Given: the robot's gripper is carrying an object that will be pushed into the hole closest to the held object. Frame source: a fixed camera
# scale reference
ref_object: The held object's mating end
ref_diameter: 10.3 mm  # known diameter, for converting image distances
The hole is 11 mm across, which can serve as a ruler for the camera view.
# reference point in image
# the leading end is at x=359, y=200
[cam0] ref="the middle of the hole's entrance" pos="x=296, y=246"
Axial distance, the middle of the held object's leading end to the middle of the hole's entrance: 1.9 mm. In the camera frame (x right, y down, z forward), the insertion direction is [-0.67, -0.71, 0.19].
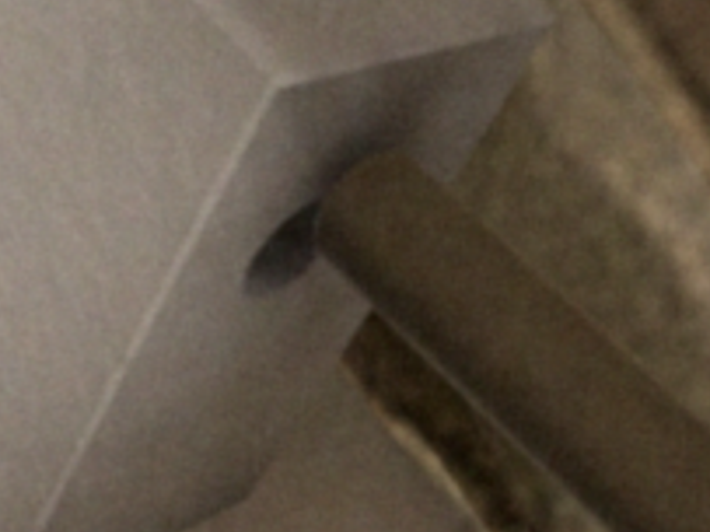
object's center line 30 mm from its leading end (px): x=639, y=462
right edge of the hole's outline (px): x=347, y=195
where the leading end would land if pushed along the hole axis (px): x=342, y=183

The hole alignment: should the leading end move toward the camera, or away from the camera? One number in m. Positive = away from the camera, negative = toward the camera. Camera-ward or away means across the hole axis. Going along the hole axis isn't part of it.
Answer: +0.0026

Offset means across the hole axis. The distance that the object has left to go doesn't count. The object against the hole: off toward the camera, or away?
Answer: toward the camera

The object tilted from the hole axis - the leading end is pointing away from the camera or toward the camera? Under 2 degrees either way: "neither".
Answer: away

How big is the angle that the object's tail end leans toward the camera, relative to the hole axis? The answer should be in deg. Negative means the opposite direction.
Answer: +7
